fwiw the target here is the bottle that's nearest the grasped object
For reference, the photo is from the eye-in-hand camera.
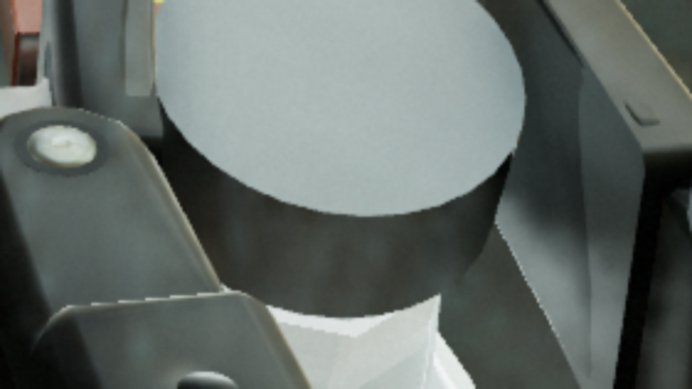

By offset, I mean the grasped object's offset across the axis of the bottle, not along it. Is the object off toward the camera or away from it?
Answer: toward
